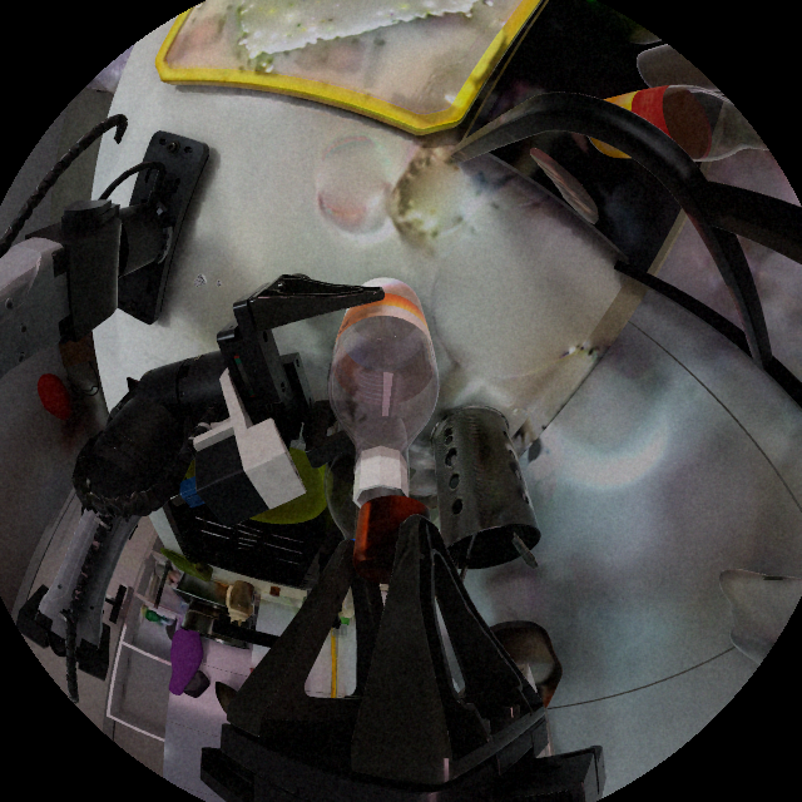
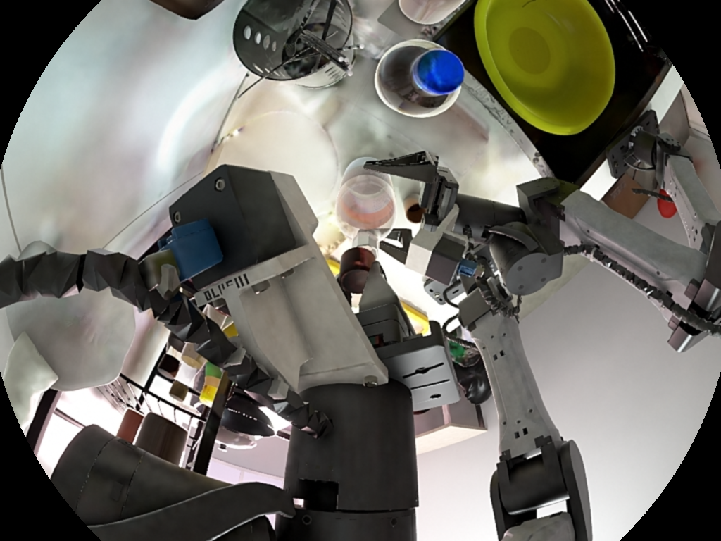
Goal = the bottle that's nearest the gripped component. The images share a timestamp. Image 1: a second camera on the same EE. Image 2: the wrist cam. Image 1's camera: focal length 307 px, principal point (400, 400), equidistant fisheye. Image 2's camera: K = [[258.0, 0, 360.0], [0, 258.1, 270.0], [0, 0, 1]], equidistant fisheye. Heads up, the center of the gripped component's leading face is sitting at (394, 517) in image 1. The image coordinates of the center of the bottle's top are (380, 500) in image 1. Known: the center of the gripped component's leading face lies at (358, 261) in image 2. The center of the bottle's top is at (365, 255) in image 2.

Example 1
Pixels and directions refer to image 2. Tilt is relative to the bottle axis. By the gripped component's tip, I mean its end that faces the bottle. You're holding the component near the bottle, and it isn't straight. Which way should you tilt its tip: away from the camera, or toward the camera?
away
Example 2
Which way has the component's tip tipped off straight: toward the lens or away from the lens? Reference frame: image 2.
Toward the lens, by 4°.
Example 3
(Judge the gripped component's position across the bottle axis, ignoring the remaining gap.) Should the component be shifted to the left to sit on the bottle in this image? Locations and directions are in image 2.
No
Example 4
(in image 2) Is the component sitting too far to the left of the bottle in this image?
Yes
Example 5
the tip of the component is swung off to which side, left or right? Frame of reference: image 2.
left
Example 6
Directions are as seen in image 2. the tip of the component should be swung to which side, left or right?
right
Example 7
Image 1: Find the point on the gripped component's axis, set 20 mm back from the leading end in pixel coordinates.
(393, 563)
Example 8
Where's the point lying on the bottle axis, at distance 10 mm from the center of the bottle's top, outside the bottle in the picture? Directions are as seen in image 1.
(380, 521)
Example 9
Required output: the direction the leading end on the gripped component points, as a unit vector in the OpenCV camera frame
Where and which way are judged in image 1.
[0.01, -0.56, 0.83]
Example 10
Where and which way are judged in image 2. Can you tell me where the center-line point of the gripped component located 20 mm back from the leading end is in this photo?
(357, 279)
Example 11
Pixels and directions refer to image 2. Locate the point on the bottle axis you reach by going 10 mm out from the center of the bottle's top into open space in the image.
(364, 262)
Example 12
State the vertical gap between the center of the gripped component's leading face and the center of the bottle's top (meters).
0.0084 m
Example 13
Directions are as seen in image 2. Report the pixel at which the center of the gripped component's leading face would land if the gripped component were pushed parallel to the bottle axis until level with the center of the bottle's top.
(358, 254)
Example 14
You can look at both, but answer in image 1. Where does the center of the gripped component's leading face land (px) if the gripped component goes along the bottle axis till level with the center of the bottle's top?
(394, 499)
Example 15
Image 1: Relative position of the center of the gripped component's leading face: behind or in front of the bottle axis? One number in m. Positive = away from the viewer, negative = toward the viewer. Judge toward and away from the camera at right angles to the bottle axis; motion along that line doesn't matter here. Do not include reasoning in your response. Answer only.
-0.0009
